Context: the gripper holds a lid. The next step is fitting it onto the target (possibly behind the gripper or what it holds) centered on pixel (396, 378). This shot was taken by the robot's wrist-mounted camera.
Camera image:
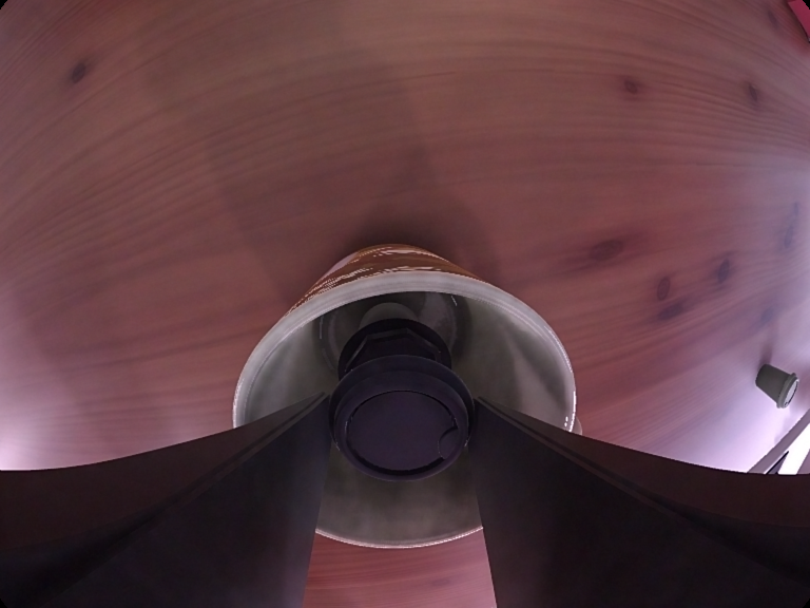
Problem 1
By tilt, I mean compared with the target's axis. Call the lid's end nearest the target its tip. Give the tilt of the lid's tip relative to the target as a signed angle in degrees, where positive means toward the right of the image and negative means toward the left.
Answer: +4°
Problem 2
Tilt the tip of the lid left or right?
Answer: Left
